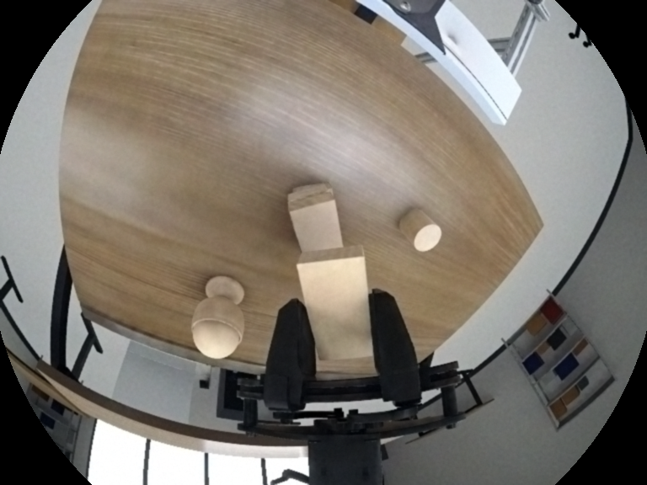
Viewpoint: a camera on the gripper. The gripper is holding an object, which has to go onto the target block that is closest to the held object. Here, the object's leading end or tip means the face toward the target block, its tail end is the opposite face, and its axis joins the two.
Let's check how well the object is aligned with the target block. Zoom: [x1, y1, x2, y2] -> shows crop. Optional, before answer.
[180, 160, 420, 400]
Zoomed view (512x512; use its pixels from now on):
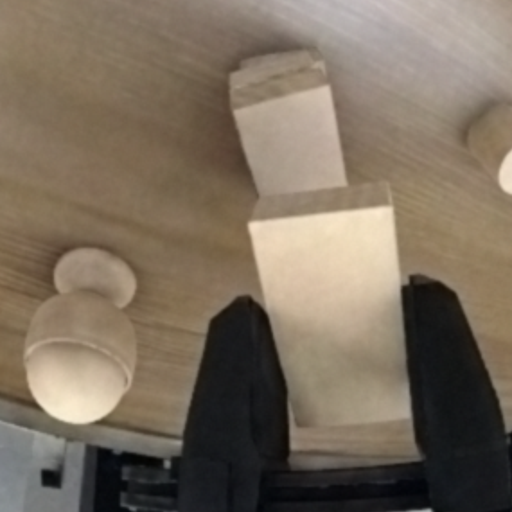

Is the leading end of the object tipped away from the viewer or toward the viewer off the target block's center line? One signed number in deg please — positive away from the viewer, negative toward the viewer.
18

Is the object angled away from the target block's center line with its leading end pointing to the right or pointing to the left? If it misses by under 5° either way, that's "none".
Right

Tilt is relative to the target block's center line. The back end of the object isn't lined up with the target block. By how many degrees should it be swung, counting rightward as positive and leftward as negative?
+10°

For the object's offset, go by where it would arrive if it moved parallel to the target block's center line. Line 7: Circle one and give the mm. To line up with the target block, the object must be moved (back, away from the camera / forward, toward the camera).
Forward, toward the camera, 5.0 mm

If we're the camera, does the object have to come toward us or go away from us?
toward us

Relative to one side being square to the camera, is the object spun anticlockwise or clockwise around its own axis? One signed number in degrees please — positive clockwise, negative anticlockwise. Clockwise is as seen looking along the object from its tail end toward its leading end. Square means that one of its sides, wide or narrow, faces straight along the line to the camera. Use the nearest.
-10

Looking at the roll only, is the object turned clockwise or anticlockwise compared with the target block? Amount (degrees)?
Clockwise, 2°

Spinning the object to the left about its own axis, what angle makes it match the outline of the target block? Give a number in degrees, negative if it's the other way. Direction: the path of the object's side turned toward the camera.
2

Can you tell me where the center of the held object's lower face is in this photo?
(340, 300)

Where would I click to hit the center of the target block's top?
(300, 179)

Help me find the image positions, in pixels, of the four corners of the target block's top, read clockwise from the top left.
(230, 109), (331, 85), (356, 236), (274, 257)

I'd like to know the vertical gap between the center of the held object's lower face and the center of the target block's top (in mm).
48.9 mm

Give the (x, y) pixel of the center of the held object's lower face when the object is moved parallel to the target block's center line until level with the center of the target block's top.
(307, 191)

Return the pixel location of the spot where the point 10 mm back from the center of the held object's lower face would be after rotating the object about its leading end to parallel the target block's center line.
(349, 330)
